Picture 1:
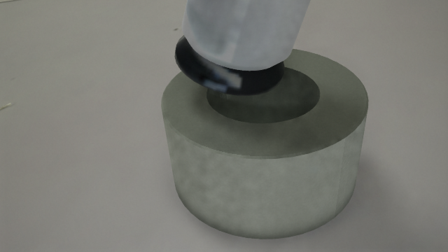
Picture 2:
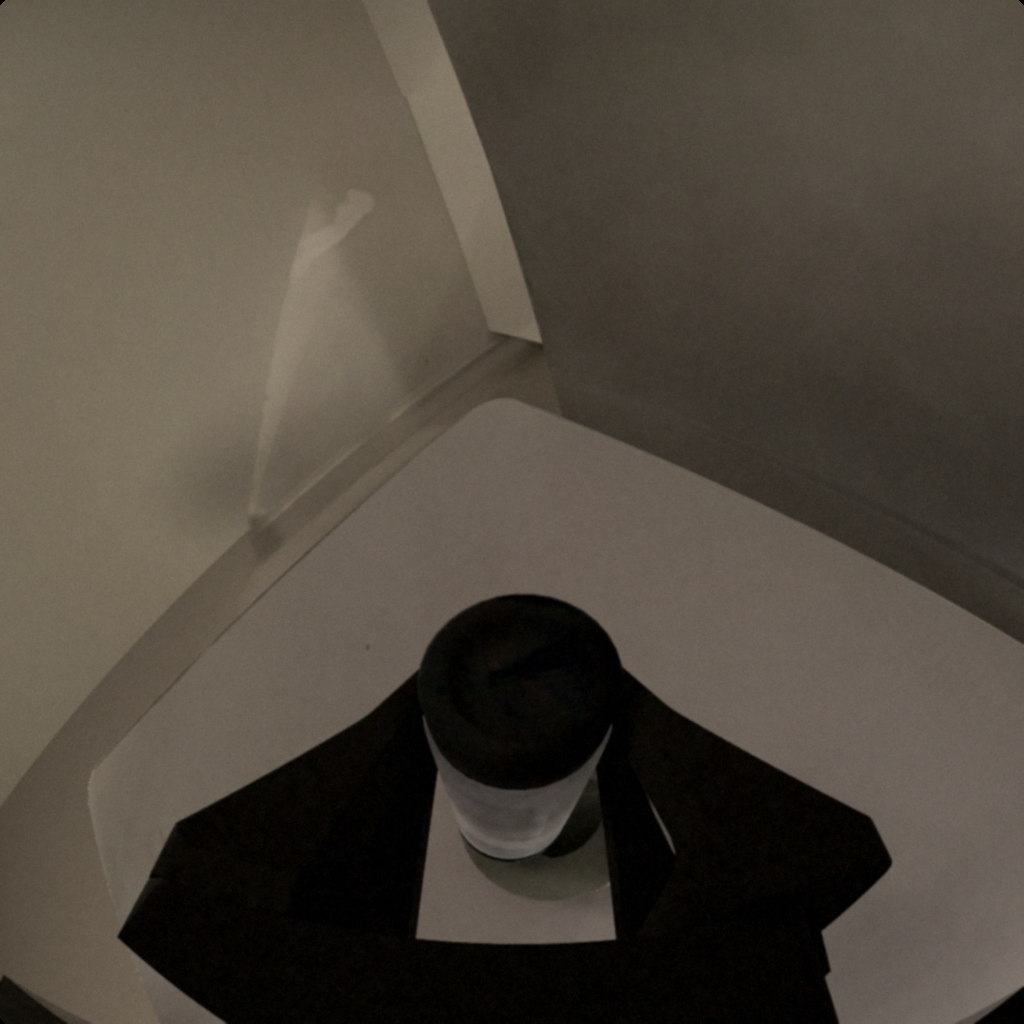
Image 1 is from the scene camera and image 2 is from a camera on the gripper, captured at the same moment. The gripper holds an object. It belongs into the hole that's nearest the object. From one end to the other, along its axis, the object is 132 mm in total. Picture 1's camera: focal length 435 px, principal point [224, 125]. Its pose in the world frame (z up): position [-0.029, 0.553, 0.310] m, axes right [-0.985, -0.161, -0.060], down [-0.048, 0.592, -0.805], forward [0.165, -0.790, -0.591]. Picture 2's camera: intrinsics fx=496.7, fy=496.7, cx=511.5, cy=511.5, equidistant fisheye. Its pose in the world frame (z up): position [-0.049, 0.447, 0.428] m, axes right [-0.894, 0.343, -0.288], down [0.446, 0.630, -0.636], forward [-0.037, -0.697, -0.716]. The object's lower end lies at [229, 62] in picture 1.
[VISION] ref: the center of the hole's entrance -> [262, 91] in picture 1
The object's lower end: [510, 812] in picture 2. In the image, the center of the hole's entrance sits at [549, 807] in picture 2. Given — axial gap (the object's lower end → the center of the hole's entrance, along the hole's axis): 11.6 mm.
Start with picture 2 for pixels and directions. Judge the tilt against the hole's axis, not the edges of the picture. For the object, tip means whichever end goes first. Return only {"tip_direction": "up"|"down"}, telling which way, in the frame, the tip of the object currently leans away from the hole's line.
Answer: {"tip_direction": "down"}
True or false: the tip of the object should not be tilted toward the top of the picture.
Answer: False
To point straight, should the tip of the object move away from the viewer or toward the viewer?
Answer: toward
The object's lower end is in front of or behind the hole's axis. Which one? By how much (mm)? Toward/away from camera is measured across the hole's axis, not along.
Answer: Behind, 11 mm
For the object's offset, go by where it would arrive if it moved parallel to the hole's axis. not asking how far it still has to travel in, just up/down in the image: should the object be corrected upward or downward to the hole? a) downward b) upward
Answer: b
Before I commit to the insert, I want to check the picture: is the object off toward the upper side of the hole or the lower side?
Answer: It's off toward the lower side in the picture.
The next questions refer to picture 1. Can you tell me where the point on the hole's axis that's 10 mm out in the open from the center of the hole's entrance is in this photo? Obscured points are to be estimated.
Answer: [262, 69]
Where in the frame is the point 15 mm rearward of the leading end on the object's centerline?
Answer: [237, 29]
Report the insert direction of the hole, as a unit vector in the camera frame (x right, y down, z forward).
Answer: [0.06, 0.80, 0.59]
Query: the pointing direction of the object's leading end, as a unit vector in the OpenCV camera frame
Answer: [-0.20, 0.74, 0.64]
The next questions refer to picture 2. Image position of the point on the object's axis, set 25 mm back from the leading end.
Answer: [508, 800]
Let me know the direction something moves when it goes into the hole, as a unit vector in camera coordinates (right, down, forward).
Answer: [0.29, 0.64, 0.72]
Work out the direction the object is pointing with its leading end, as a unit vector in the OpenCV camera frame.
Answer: [0.02, 0.71, 0.71]
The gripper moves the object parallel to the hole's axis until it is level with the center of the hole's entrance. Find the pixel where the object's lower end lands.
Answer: [518, 815]
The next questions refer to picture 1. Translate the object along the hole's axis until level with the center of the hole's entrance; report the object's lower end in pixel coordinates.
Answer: [230, 87]
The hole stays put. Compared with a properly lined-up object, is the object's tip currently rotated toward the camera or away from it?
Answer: The tip is rotated 5° away from the camera.
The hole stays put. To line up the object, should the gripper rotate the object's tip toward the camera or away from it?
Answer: Rotate the tip 5° toward the camera.
